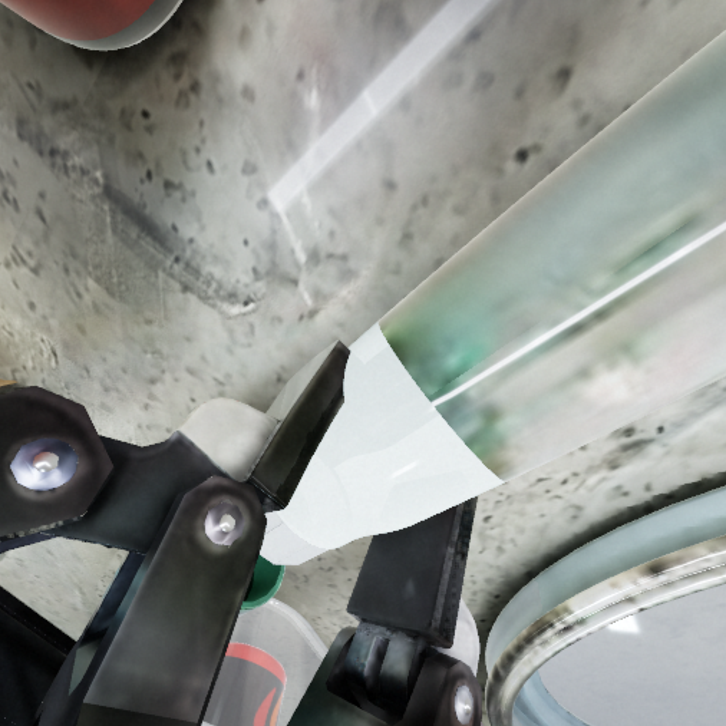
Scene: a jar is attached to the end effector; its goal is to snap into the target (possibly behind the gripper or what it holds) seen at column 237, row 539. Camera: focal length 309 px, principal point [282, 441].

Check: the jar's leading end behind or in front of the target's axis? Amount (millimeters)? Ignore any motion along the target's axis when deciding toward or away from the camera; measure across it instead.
3.7 mm behind
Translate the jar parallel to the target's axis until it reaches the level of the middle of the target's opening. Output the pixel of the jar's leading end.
[241, 529]
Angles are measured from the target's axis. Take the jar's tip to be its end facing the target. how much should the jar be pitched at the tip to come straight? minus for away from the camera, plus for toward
+2°
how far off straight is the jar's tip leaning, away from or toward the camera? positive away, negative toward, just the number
+2°
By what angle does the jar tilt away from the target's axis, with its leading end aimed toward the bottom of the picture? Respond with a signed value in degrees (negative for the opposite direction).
-1
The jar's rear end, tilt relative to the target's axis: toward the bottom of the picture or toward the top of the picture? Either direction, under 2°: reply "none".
none
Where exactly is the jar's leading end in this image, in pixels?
[274, 506]
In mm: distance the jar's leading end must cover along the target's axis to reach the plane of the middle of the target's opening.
16.9 mm
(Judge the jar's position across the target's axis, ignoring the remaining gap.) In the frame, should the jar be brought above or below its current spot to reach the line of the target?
Below
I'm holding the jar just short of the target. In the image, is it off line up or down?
up
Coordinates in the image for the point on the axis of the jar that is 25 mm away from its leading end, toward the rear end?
[335, 464]
